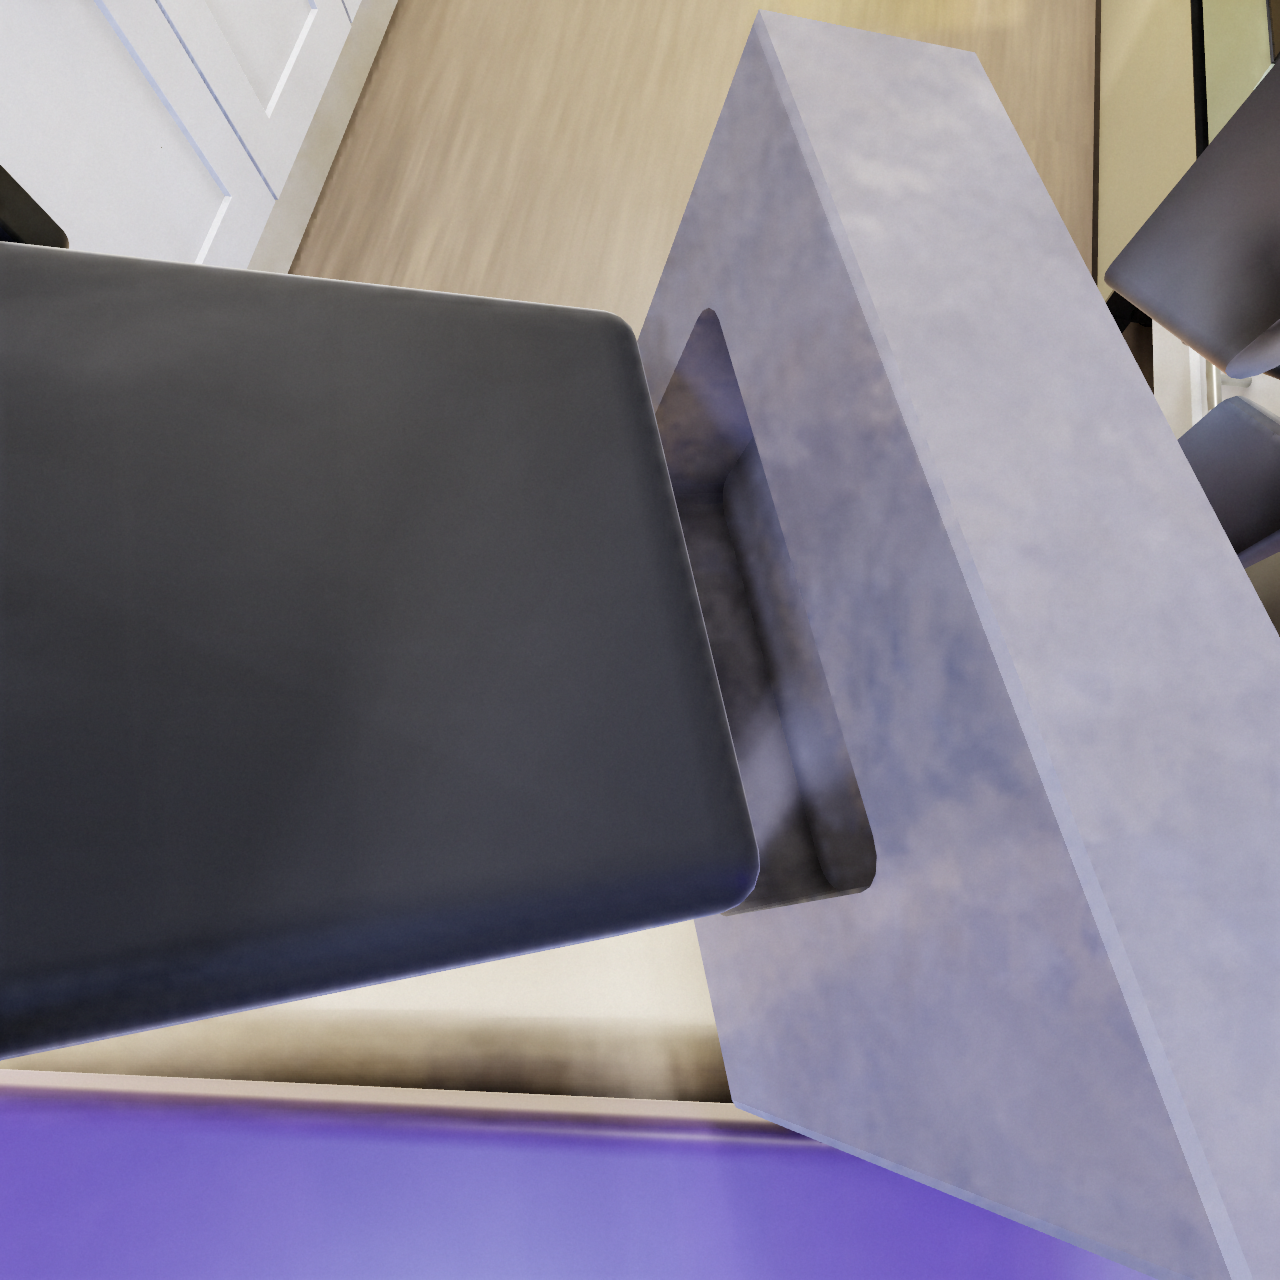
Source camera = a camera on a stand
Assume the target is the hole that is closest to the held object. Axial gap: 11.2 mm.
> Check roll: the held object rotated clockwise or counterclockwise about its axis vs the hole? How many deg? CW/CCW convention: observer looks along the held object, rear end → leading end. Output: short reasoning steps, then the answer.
Across its leading end, its midline runs from (594, 422) to (692, 907)
Matched to the hole, that would run from (595, 421) to (691, 907)
So it's rolled about 1° counterclockwise
Answer: 1° counterclockwise

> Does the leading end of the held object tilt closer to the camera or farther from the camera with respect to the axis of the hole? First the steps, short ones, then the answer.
Leading end at (637, 635)
50 mm back along its center line: (231, 656)
If it were straight, that would be at (235, 671)
The difference has a component of 3.6 px closer to the camera
At about 1.54 px/mm, that's 3.6 / 1.54 = 2.3 mm
Its rear end leans asin(2.3 / 50) = 3° that way, so its leading end points farther from the camera
Answer: farther

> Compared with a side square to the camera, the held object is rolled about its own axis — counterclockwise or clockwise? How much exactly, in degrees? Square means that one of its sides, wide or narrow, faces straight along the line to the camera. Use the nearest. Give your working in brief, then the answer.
Across its leading end, its midline runs from (594, 422) to (692, 907)
Square to the camera, that would run from (624, 374) to (650, 896)
So it's rolled about 23° counterclockwise
Answer: 23° counterclockwise
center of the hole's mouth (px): (712, 628)
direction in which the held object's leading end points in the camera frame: [0.93, -0.05, 0.37]
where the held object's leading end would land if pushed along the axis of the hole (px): (711, 629)
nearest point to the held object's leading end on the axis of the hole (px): (638, 635)
